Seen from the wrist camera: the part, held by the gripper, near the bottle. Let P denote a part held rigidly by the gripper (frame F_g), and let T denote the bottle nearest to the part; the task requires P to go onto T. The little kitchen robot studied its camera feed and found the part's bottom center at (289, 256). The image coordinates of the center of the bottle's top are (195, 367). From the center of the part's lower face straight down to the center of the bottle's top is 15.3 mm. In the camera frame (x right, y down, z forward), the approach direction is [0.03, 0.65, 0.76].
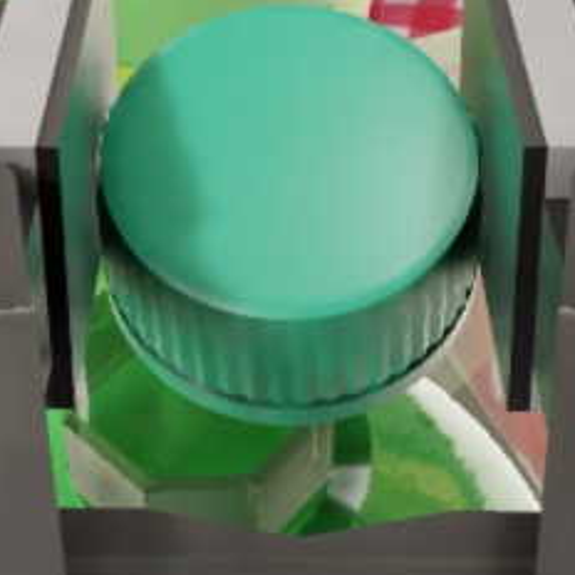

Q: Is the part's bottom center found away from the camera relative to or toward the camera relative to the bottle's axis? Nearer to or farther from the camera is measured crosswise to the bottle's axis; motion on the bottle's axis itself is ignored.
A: away
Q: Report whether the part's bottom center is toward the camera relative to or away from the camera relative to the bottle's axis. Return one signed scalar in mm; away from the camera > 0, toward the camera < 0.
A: 2
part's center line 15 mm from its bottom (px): (288, 158)
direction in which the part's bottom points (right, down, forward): [0.05, 0.62, 0.79]
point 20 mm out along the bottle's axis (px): (190, 243)
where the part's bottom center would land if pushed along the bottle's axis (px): (287, 349)
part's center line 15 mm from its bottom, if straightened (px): (292, 150)
